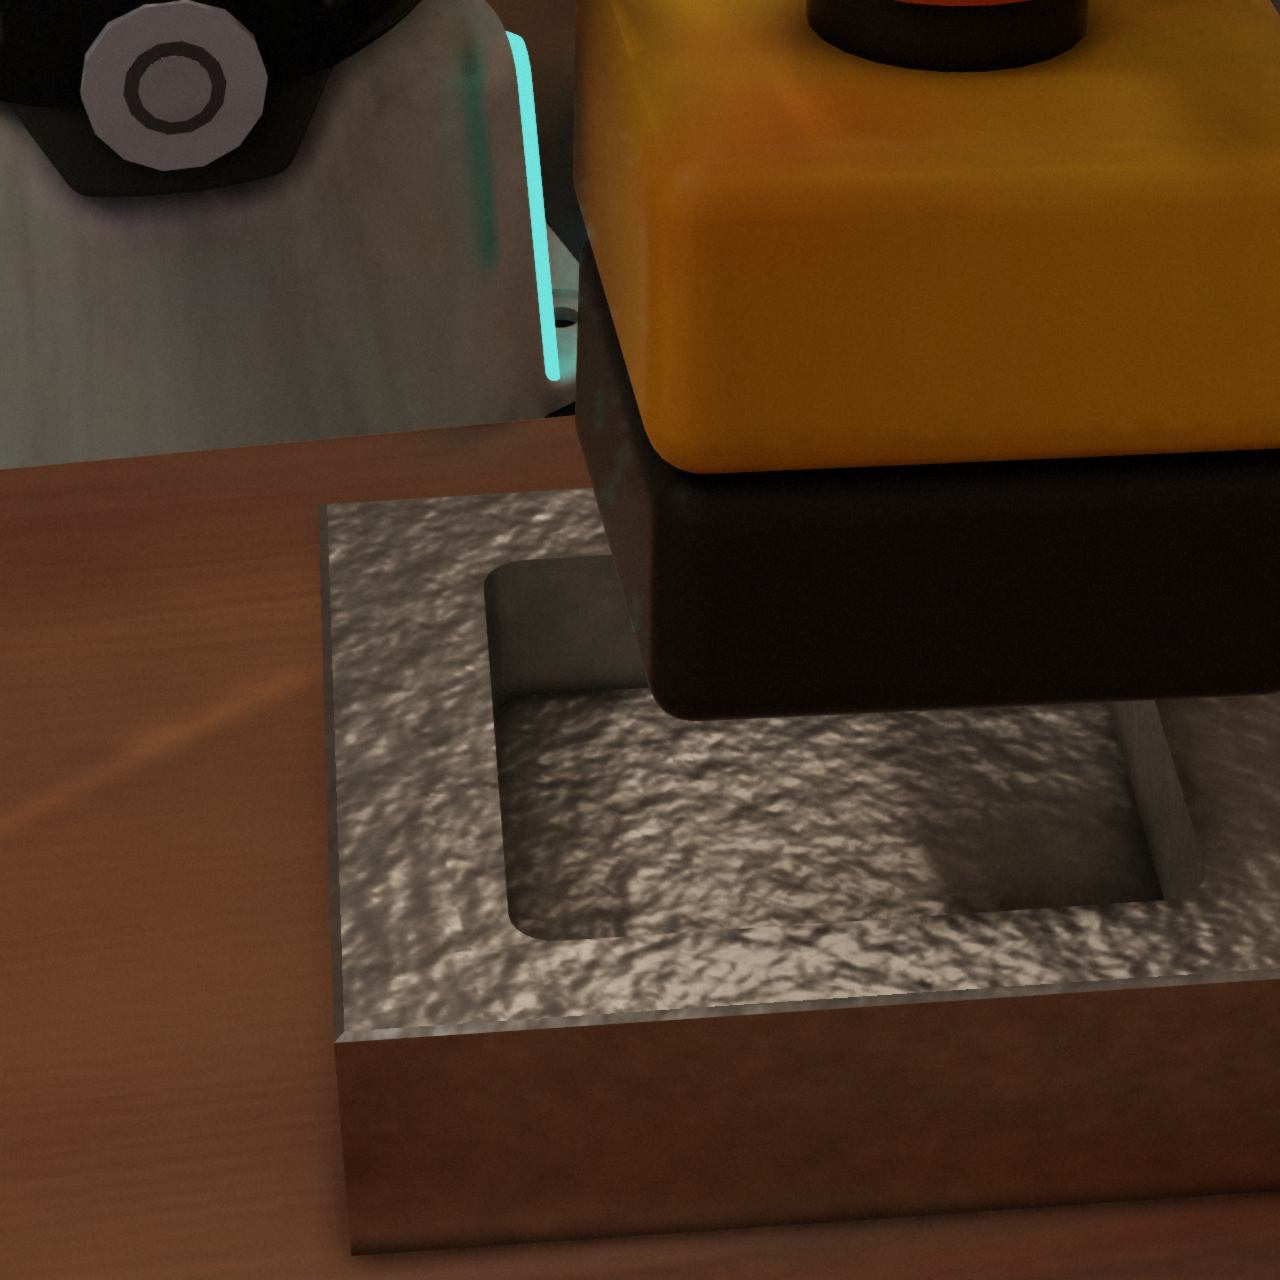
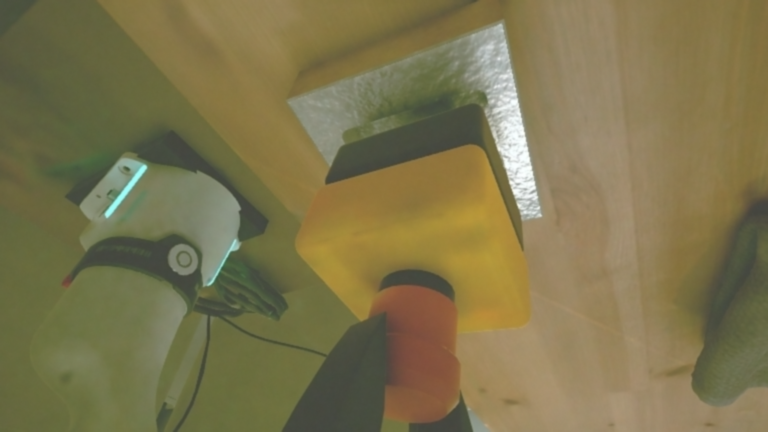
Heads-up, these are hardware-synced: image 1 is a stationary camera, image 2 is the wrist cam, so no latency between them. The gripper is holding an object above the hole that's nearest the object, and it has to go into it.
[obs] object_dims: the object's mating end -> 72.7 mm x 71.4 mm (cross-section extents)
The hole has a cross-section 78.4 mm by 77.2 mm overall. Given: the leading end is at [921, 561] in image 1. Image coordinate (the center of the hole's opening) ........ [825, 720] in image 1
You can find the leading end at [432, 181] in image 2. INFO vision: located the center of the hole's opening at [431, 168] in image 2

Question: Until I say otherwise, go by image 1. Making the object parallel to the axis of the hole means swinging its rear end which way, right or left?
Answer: Left
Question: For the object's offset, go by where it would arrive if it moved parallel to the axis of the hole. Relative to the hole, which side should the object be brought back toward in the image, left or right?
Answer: Left
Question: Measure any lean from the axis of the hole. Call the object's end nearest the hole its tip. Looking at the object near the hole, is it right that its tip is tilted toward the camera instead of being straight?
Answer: Yes
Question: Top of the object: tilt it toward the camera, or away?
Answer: Toward
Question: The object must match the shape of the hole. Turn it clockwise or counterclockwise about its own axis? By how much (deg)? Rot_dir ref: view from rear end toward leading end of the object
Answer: Clockwise, 4 deg
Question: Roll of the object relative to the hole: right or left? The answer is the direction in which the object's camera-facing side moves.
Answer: Right
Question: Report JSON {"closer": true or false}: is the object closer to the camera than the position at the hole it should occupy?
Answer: {"closer": true}
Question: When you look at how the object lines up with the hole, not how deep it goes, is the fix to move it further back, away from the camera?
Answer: Yes
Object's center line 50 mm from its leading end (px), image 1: [952, 154]
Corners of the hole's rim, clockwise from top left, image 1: [478, 562], [1101, 524], [1216, 897], [511, 944]
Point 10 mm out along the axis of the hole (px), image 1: [825, 649]
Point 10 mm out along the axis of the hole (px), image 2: [430, 180]
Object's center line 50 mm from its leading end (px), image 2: [419, 258]
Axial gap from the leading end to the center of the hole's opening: 24.2 mm
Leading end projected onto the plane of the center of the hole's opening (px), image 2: [432, 152]
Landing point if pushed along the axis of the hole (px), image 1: [918, 735]
